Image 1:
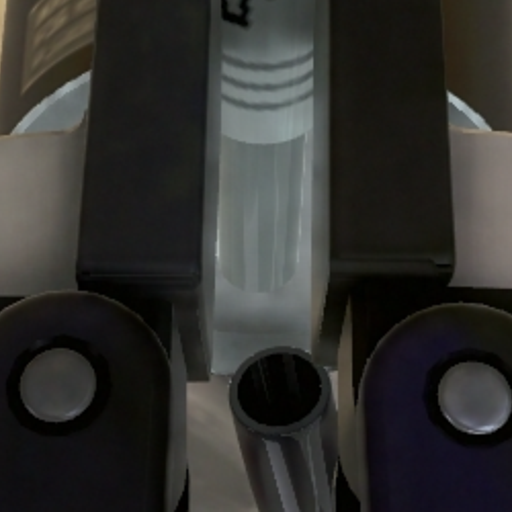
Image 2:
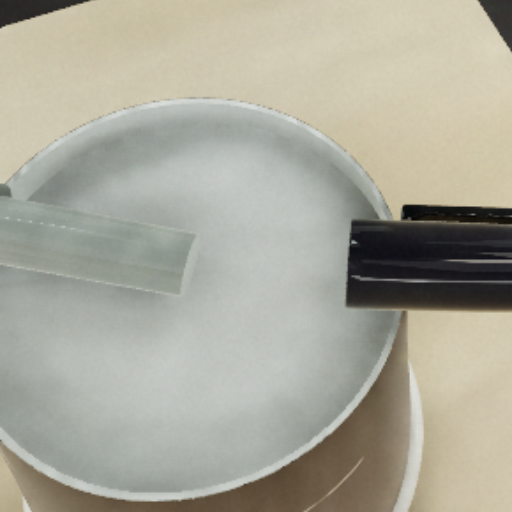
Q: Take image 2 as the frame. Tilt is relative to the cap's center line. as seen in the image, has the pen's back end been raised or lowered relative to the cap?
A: it's been raised.

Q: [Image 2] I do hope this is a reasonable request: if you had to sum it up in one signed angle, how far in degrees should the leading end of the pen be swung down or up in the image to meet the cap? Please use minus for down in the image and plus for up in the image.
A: +9°

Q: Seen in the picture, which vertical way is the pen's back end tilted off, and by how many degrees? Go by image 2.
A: Up, 9°

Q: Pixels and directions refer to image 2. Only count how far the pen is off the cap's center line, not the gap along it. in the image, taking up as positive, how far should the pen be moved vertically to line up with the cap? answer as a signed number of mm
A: +1 mm

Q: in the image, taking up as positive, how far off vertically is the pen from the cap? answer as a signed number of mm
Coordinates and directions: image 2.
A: -1 mm

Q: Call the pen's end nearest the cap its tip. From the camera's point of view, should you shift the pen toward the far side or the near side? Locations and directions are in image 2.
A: The near side
